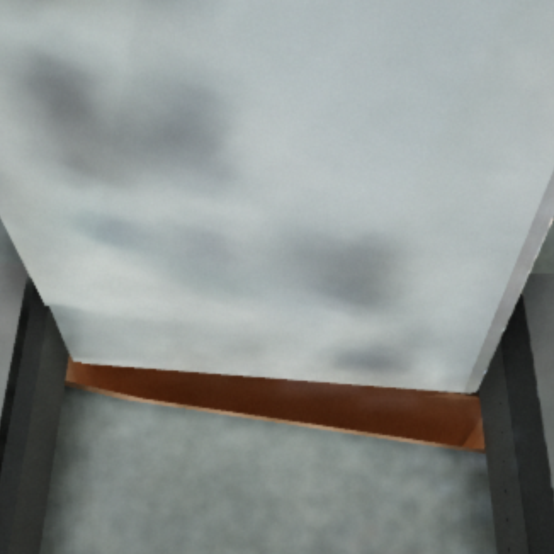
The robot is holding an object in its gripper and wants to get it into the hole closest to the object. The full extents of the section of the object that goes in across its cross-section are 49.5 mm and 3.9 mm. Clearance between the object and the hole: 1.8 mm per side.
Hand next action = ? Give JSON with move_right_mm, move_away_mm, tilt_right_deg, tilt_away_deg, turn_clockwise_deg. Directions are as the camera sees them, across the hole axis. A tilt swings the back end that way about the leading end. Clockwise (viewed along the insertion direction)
{"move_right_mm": 0.4, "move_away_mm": -1.5, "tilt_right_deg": 3, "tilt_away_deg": -1, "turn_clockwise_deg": 3}

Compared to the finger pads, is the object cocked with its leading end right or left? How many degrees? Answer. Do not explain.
Right, 2.3 degrees
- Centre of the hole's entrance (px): (276,392)
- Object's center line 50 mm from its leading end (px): (257,90)
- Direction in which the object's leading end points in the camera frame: [0.02, 0.47, 0.88]
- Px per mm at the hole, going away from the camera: 7.5
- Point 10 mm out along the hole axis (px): (279,359)
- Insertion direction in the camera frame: [-0.03, 0.46, 0.89]
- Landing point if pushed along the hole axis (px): (274,380)
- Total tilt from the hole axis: 3.4 degrees
